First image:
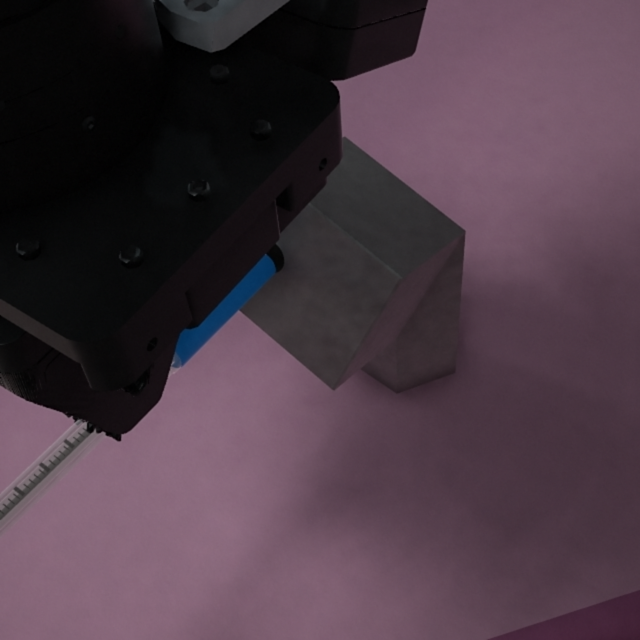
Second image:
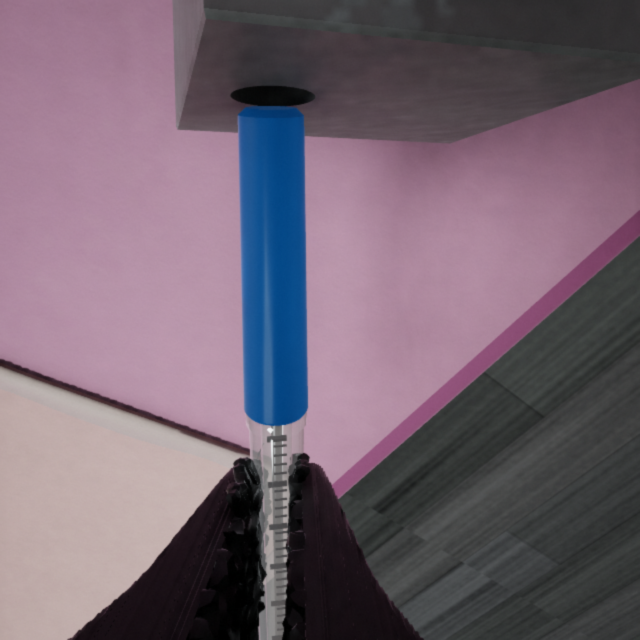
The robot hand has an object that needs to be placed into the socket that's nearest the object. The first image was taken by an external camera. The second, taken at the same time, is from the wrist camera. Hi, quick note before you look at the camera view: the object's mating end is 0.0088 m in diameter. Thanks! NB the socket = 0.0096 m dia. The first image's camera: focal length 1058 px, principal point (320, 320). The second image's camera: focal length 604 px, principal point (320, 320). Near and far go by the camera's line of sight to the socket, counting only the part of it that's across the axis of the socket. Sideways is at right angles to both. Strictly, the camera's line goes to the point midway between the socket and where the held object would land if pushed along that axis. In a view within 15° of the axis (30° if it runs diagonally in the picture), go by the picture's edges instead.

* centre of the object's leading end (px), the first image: (266, 262)
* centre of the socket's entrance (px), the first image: (269, 256)
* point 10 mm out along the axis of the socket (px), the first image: (248, 269)
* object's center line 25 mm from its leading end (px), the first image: (208, 317)
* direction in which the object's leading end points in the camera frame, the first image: [0.58, -0.61, 0.54]
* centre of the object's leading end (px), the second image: (271, 107)
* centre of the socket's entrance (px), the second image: (273, 96)
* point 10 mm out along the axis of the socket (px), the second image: (273, 186)
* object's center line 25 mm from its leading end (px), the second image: (274, 306)
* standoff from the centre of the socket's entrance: 0.0009 m
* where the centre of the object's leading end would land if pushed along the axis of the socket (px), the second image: (270, 100)
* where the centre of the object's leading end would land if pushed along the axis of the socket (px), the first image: (268, 261)
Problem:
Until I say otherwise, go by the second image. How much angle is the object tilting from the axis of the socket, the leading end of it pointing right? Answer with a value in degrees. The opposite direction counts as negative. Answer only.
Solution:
0
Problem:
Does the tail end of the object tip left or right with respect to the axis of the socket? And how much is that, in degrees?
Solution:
0 degrees
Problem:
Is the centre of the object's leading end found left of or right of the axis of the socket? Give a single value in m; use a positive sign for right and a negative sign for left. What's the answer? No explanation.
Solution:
-0.0003
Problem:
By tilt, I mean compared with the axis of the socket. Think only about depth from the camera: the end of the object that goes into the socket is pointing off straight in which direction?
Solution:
Toward the camera
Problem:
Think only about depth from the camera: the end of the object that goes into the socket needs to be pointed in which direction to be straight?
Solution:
Away from the camera
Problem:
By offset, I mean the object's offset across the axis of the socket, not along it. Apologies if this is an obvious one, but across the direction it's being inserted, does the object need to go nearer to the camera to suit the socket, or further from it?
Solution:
nearer
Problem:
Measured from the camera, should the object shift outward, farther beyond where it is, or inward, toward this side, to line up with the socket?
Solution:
Inward
